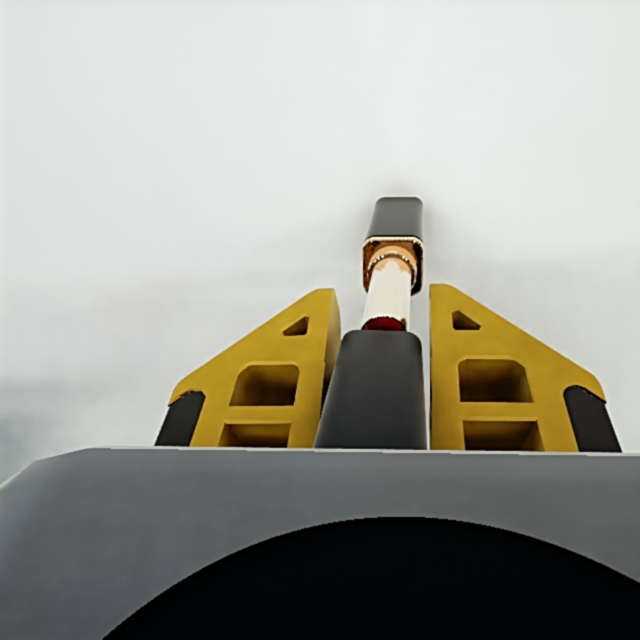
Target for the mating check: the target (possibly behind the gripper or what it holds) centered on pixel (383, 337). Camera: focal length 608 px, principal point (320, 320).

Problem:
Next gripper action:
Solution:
Swing the held cap's tail end 4° further from the camera, pivoting on its leading end. Shift the held cap 4.5 mm nearer to the camera. Then push it straight on.
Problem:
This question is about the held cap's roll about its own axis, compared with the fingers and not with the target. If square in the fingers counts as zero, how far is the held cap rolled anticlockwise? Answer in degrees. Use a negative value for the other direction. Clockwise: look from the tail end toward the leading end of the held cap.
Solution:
-3
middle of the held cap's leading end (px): (380, 367)
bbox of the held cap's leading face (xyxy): [340, 328, 422, 405]
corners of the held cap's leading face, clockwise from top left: (340, 328), (422, 332), (419, 405), (340, 400)
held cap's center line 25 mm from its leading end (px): (373, 439)
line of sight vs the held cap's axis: 25°
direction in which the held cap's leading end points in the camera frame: [0.13, -0.35, 0.93]
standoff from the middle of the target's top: 3.5 mm
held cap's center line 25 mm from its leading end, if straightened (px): (370, 448)
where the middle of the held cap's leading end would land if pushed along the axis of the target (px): (381, 358)
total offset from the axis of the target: 4.5 mm
